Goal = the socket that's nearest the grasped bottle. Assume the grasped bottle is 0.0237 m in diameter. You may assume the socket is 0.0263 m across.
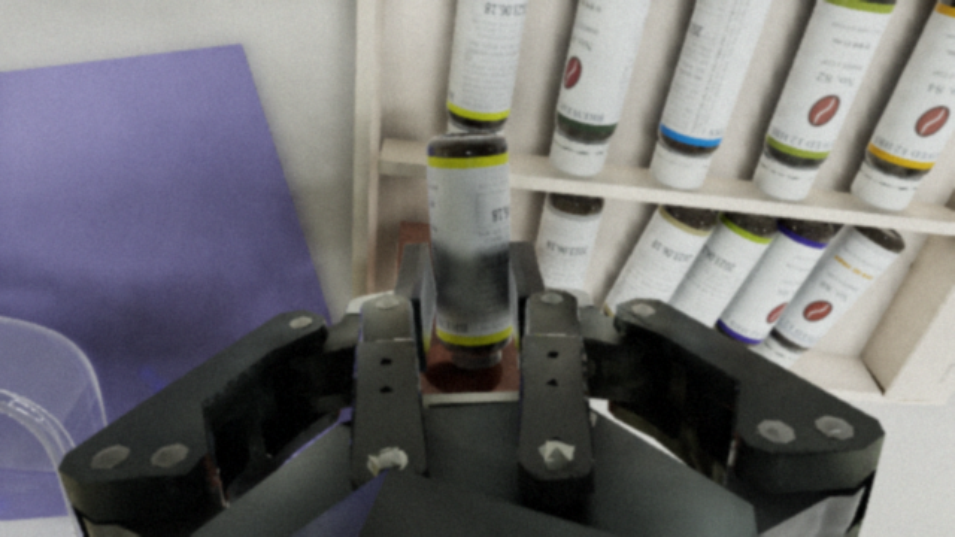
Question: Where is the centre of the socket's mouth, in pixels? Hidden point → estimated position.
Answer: (462, 367)

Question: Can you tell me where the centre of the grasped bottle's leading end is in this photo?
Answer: (475, 357)

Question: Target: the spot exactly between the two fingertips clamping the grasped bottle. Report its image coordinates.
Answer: (472, 273)

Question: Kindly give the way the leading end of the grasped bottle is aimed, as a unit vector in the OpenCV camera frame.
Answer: [0.04, 0.95, 0.30]

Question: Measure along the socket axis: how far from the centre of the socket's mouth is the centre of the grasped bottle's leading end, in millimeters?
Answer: 6 mm

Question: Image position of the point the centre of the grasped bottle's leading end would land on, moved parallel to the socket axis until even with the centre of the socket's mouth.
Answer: (473, 372)

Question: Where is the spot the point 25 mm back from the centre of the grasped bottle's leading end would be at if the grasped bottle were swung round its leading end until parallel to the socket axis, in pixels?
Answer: (487, 294)

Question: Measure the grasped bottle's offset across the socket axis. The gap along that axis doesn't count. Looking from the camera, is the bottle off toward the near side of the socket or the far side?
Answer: Near side

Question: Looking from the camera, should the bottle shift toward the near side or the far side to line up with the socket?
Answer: Far side

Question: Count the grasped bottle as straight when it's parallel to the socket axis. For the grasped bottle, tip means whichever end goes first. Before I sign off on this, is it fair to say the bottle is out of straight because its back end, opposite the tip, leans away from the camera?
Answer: Yes

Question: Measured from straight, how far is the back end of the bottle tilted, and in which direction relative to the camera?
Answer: 15.5°, away from the camera

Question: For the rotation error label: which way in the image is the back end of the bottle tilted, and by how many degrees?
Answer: Left, 11.5°

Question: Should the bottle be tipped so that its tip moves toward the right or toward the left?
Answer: Its tip should move toward the left.
